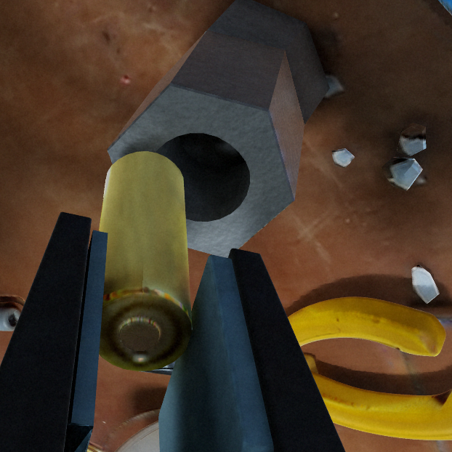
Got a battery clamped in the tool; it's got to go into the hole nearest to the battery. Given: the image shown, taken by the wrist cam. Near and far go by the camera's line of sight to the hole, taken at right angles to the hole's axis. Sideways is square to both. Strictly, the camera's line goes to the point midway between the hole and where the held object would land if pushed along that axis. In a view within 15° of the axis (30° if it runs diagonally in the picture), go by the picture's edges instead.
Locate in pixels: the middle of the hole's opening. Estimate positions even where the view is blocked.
(199, 176)
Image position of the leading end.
(144, 181)
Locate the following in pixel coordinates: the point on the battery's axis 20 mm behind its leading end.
(142, 237)
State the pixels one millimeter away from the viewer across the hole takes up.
4.9
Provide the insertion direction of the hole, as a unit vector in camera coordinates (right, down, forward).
[0.18, -0.43, 0.88]
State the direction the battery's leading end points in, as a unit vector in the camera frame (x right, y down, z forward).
[-0.03, -0.49, 0.87]
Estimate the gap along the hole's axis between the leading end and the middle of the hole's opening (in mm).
4.4
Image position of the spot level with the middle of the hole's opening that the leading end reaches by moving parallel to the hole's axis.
(150, 172)
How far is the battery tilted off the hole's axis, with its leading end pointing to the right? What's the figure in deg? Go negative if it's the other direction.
-12
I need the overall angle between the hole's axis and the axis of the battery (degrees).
12
